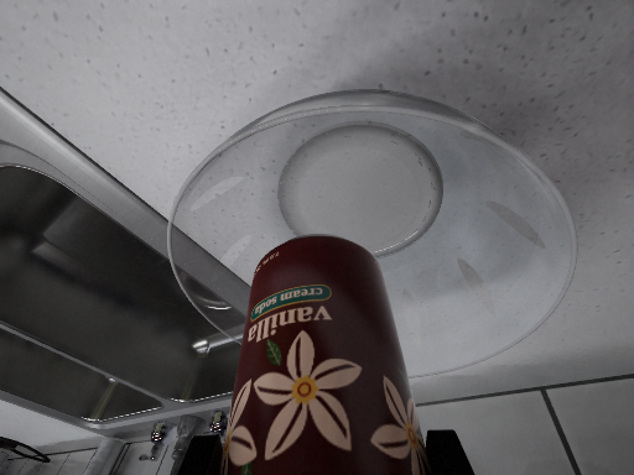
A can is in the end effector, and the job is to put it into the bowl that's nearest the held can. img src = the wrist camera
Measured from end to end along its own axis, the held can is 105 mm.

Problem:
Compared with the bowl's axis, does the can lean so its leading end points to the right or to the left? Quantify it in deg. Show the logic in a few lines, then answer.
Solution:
Leading end at (318, 269)
50 mm back along its center line: (321, 379)
If it were straight, that would be at (301, 377)
The difference has a component of 19.6 px to the right
At about 2.91 px/mm, that's 19.6 / 2.91 = 6.7 mm
Its rear end leans asin(6.7 / 50) = 8° that way, so its leading end points to the left
So: left, 8 degrees
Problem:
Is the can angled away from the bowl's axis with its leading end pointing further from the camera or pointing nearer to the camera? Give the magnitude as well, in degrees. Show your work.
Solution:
Leading end at (318, 269)
50 mm back along its center line: (321, 379)
If it were straight, that would be at (301, 377)
The difference has a component of 0.5 px further from the camera
At about 1.27 px/mm, that's 0.5 / 1.27 = 0.4 mm
Its rear end leans asin(0.4 / 50) = 0° that way
So: 0 degrees
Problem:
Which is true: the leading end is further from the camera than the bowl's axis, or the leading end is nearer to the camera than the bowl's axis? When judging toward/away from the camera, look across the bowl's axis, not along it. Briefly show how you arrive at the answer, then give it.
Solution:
Leading end at (318, 269), bowl at (354, 297)
Gap along the axis ≈ 6.6 mm
Pushed straight in, it lands at (319, 259)
Its miss has a component of 34.0 px nearer to the camera
Scale that way ≈ 1.29 px/mm
Offset = 34.0 / 1.29 = 26.4 mm
So: nearer
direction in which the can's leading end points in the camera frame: [-0.02, -0.67, 0.74]
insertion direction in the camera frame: [0.12, -0.66, 0.74]
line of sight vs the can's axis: 48 degrees
